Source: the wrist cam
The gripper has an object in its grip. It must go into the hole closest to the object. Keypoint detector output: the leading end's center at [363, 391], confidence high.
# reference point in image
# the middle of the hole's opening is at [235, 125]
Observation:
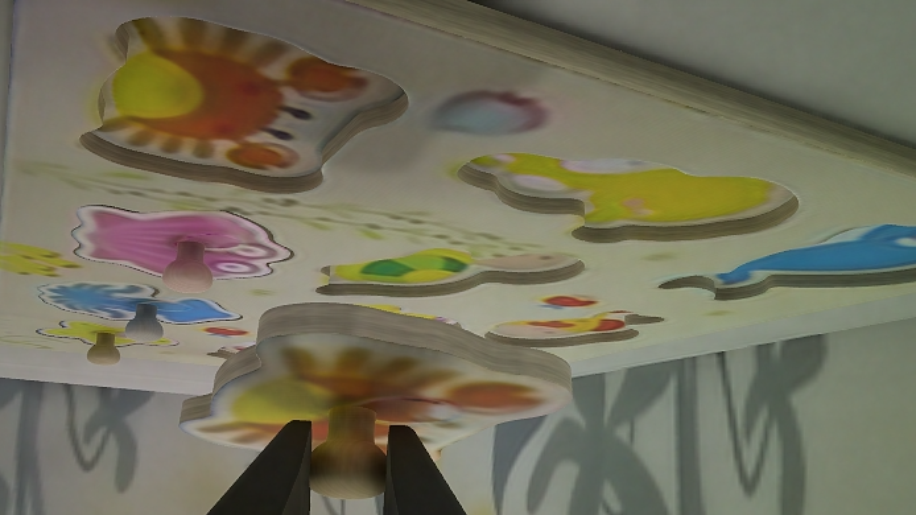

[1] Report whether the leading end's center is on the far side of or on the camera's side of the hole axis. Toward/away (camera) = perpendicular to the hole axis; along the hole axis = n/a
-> camera's side

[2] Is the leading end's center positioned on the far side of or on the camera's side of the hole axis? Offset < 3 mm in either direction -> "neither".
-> camera's side

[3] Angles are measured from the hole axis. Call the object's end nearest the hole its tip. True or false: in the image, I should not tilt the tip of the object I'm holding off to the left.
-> False

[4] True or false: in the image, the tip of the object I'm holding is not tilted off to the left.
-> True

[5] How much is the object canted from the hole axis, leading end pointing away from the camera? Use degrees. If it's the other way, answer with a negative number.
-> 11

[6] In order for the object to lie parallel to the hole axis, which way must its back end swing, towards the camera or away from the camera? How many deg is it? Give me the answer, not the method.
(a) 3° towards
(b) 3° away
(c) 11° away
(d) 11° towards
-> c
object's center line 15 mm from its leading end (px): [355, 495]
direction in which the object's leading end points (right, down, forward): [0.04, -0.90, 0.43]
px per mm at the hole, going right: 6.1
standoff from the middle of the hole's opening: 44.2 mm
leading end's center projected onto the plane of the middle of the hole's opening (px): [379, 113]
